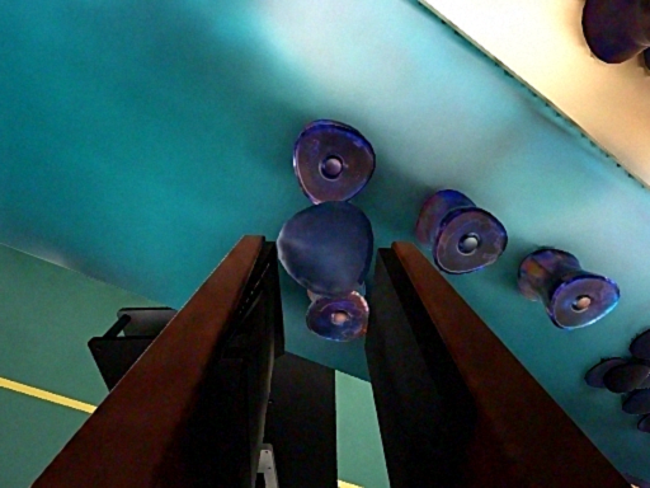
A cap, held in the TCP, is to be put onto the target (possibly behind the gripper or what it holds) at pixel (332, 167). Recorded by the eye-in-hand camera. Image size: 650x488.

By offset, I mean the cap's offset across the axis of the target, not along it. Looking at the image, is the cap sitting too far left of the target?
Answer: Yes

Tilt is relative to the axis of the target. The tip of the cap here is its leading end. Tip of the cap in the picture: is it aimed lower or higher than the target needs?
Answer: lower

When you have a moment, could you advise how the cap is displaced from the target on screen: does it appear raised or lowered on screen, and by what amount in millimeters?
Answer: Lowered, 11 mm

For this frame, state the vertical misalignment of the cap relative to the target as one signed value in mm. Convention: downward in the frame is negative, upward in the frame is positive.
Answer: -11 mm
